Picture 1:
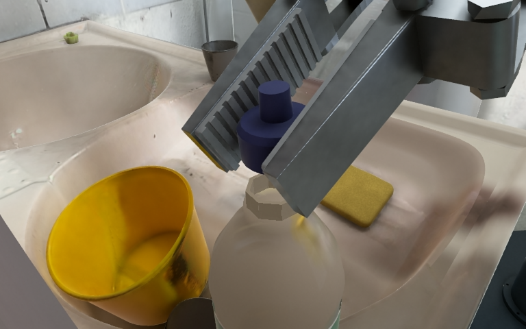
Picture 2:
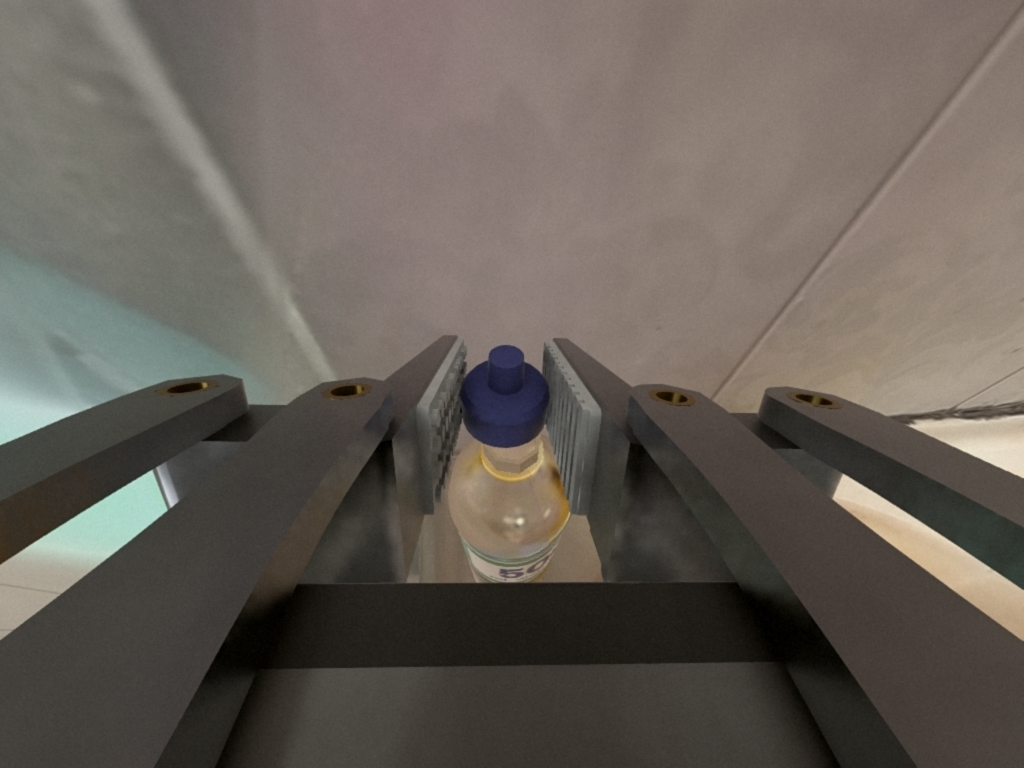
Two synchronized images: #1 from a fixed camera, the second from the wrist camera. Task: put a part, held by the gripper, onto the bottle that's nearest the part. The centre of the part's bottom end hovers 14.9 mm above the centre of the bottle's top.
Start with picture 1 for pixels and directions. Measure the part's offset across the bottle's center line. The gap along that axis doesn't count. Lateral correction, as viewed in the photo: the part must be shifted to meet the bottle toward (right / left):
Left
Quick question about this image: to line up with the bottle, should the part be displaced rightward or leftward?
It should be displaced leftward.
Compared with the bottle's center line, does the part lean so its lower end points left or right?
Right
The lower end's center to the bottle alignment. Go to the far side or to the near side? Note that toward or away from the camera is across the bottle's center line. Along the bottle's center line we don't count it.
Far side
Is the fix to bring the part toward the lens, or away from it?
Away from the lens, 1.5 mm.
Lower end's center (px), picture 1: (280, 151)
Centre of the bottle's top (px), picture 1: (274, 186)
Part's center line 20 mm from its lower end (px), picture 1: (274, 93)
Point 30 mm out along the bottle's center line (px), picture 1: (272, 105)
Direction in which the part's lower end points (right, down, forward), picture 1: [0.11, 0.80, 0.58]
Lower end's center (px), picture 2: (504, 412)
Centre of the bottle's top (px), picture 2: (512, 437)
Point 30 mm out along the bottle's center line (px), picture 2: (514, 377)
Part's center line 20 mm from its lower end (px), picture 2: (506, 362)
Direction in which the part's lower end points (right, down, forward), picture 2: [-0.04, 0.70, 0.71]
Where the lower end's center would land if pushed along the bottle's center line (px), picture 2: (504, 438)
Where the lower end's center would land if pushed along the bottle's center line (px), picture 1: (280, 188)
